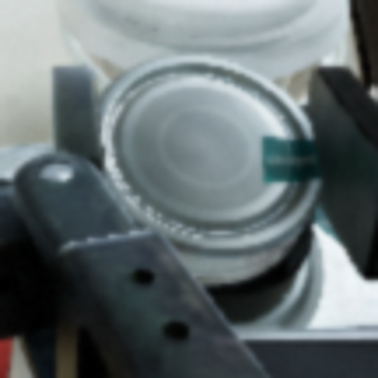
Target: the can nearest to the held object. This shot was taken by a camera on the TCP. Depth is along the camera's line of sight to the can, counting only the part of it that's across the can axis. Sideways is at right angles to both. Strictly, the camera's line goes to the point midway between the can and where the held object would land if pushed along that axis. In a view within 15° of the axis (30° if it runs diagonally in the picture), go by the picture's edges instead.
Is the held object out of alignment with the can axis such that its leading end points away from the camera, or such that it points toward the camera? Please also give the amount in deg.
away, 3.7°
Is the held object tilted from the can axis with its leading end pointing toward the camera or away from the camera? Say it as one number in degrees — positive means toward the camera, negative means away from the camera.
-3.7
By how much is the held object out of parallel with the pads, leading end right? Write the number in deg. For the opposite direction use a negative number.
-3.0
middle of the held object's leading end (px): (192, 183)
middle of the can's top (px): (216, 204)
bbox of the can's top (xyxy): [116, 126, 314, 295]
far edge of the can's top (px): (242, 133)
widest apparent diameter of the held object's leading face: 230 px
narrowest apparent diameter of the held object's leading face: 188 px
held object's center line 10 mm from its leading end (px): (203, 154)
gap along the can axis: 3.0 mm
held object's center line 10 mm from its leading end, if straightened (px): (204, 151)
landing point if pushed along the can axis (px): (189, 192)
